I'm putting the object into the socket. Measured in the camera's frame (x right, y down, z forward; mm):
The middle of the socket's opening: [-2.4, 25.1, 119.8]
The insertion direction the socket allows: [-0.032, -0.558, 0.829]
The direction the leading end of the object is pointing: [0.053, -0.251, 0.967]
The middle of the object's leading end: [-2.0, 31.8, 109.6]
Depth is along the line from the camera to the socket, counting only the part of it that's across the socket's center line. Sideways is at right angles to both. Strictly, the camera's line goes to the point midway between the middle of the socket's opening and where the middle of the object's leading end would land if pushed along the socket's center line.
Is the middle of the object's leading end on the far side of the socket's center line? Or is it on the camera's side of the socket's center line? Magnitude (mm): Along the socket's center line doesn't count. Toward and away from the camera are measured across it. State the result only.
Camera's side, 0.1 mm
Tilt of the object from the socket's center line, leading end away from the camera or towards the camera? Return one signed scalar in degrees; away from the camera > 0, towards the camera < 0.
19
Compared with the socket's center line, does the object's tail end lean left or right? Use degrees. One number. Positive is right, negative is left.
-5
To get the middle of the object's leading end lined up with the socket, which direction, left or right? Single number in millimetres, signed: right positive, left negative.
-0.1
